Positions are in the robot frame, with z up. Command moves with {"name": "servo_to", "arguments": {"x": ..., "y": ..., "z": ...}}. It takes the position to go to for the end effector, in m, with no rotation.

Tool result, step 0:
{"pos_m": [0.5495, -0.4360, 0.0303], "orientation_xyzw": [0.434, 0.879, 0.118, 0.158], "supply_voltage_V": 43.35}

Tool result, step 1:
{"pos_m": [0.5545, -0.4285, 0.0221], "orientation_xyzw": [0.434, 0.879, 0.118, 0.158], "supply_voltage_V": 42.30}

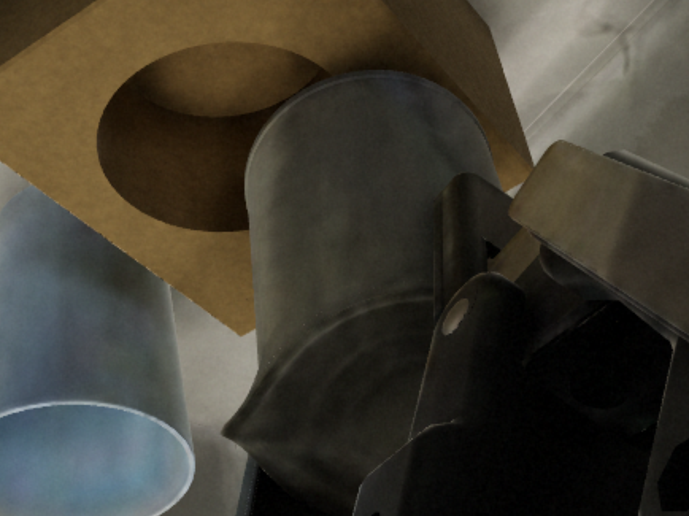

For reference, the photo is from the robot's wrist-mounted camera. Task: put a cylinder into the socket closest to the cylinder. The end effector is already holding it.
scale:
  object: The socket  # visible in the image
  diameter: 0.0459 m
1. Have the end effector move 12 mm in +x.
{"name": "servo_to", "arguments": {"x": 0.5665, "y": -0.4285, "z": 0.0221}}

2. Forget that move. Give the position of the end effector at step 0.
[0.5495, -0.4360, 0.0303]

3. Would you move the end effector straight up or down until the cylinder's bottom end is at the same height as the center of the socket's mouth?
{"name": "servo_to", "arguments": {"x": 0.5545, "y": -0.4285, "z": 0.0130}}

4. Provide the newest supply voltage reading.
42.30 V
